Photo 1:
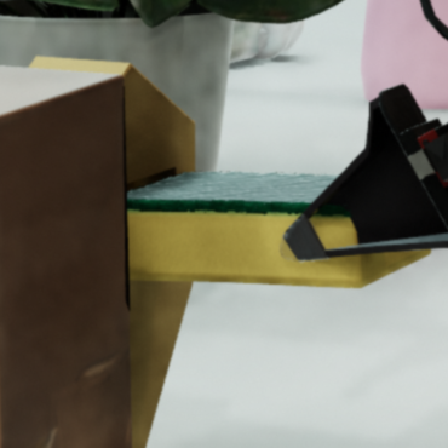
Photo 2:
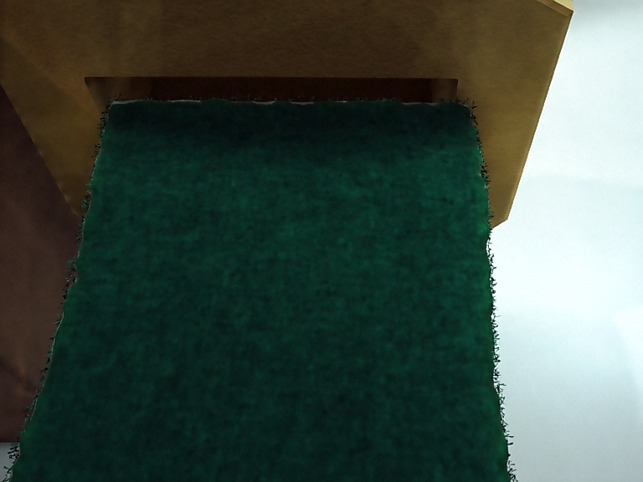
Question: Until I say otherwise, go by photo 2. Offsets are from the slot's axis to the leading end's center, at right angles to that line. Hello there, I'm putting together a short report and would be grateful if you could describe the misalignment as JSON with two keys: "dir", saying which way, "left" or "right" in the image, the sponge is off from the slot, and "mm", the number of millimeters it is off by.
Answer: {"dir": "right", "mm": 4}
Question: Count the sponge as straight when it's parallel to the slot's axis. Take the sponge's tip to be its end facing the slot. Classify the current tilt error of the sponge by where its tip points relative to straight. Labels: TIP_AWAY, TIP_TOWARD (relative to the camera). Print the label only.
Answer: TIP_AWAY
